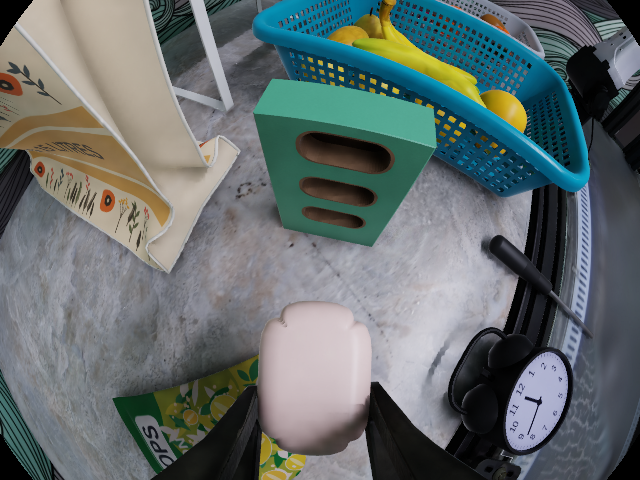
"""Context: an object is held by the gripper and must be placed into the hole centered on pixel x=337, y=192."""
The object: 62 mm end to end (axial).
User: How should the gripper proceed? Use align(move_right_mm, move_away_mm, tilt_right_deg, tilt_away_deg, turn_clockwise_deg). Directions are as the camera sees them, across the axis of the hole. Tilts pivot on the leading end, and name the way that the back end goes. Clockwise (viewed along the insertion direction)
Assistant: align(-1.4, 29.0, -10, 1, 0)
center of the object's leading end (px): (317, 301)
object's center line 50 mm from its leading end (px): (312, 427)
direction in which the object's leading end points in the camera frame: [0.04, -0.94, 0.35]
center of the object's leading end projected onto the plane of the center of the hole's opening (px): (346, 163)
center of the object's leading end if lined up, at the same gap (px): (312, 306)
